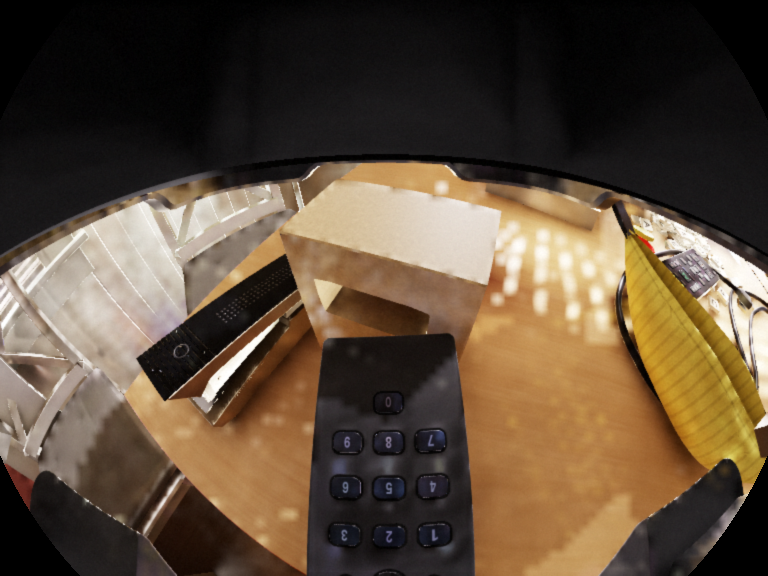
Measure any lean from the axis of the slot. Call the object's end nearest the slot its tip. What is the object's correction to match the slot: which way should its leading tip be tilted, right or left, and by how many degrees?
Right, 23 degrees
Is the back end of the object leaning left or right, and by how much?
Right, 23°
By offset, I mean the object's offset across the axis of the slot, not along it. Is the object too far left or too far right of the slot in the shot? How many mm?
Right, 12.6 mm
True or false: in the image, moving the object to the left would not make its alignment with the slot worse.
True
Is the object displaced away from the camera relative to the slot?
No
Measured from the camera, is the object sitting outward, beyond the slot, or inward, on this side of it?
Inward
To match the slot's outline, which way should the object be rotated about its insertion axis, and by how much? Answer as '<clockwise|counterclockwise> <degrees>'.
clockwise 2
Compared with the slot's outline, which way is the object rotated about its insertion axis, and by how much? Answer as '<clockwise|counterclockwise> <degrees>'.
counterclockwise 2
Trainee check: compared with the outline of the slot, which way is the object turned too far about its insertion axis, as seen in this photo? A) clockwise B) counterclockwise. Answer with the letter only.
B
